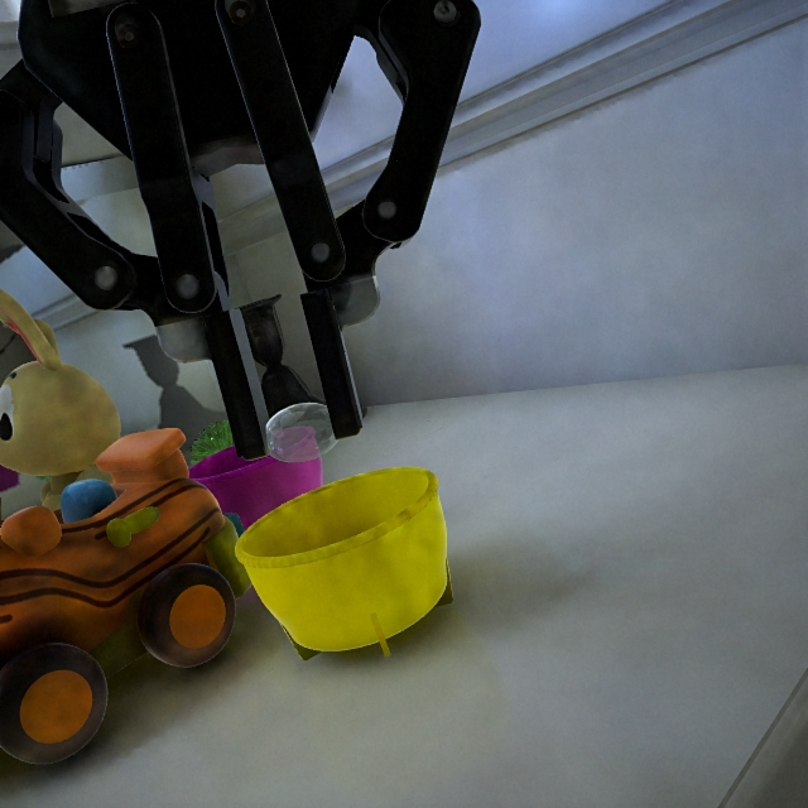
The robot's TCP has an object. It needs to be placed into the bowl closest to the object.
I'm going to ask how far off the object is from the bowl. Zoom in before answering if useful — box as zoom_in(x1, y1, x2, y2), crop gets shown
zoom_in(130, 340, 450, 660)
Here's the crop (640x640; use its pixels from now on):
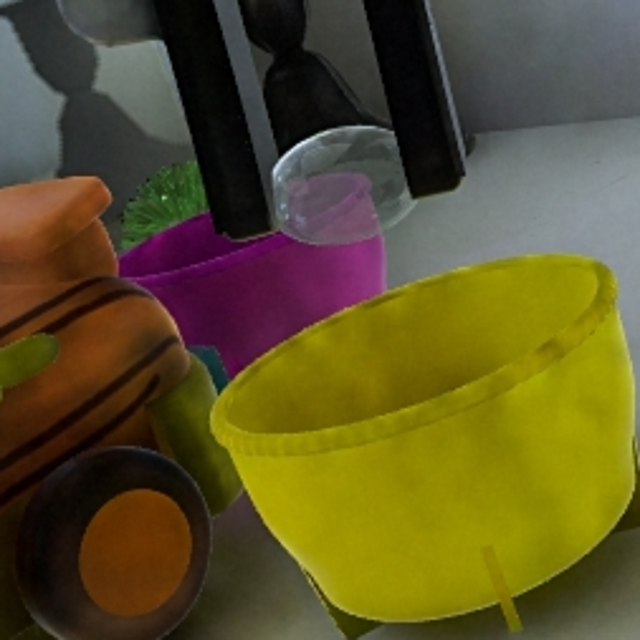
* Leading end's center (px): (349, 198)
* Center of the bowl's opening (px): (411, 338)
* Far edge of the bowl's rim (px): (393, 291)
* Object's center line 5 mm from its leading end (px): (340, 170)
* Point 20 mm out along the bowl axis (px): (363, 206)
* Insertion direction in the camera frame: [0.31, 0.93, 0.19]
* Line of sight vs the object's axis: 52 degrees
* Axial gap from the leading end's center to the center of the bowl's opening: 23 mm
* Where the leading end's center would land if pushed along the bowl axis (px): (407, 356)
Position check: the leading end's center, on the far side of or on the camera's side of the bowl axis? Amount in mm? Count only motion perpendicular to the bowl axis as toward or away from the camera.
Camera's side, 7 mm
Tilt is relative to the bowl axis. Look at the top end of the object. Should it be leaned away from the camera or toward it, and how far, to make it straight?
Away from the camera, 26 degrees
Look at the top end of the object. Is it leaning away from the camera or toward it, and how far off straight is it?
Toward the camera, 26 degrees
